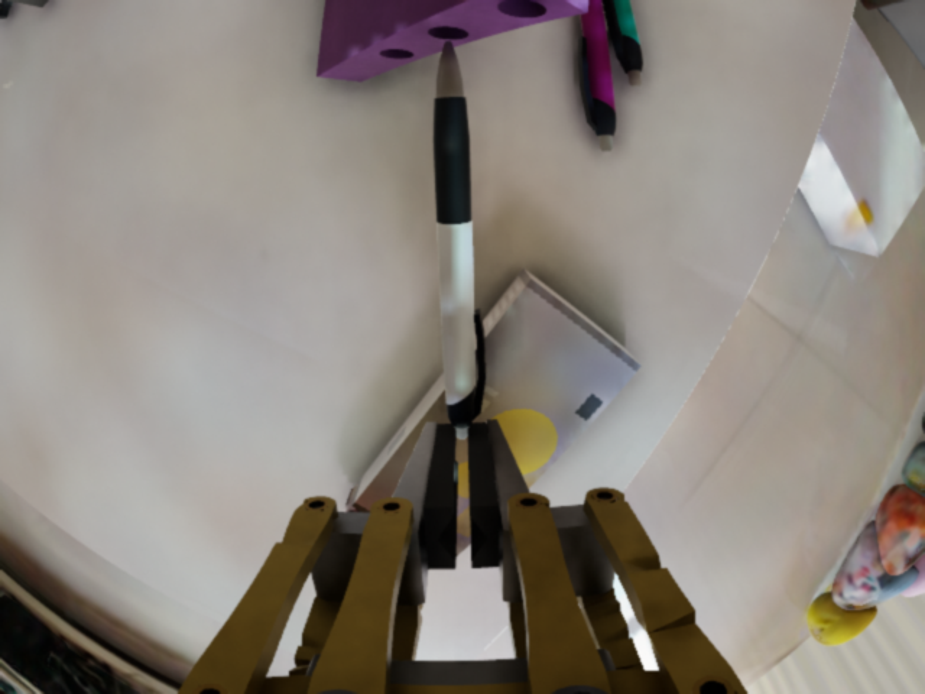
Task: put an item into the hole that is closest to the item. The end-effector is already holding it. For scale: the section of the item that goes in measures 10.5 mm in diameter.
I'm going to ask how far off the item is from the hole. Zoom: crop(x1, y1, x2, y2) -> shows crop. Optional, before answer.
crop(350, 0, 530, 180)
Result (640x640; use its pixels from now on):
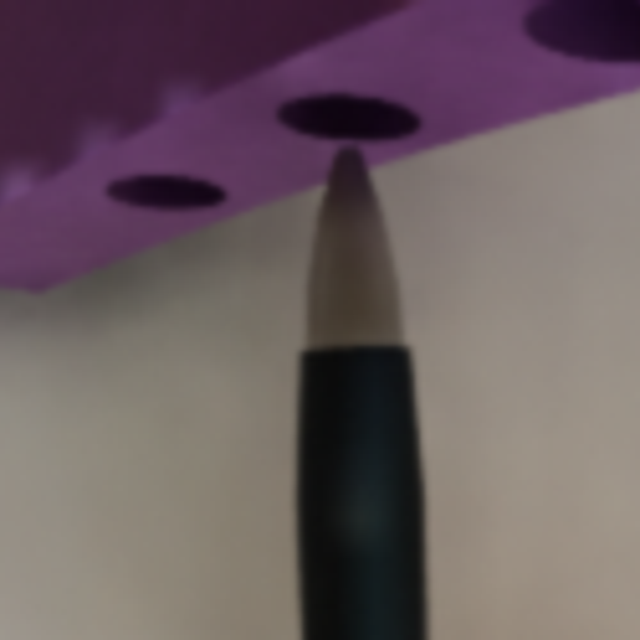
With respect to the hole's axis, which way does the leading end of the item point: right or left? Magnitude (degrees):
6° left
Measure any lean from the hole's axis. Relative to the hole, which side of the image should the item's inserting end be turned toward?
Right
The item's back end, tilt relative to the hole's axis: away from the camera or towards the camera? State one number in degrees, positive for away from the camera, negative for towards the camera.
8
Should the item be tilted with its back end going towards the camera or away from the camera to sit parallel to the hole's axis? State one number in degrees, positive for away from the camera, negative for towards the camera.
-8
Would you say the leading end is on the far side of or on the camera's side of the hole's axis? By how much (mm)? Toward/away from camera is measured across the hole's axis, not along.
3.2 mm to the camera's side
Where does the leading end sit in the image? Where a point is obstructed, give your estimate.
[348, 147]
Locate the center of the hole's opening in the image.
[348, 119]
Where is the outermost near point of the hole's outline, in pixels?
[350, 94]
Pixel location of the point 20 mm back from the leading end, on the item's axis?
[355, 379]
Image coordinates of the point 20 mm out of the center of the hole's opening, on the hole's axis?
[329, 339]
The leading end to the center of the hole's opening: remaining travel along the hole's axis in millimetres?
3.7 mm
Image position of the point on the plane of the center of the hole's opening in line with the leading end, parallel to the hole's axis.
[351, 106]
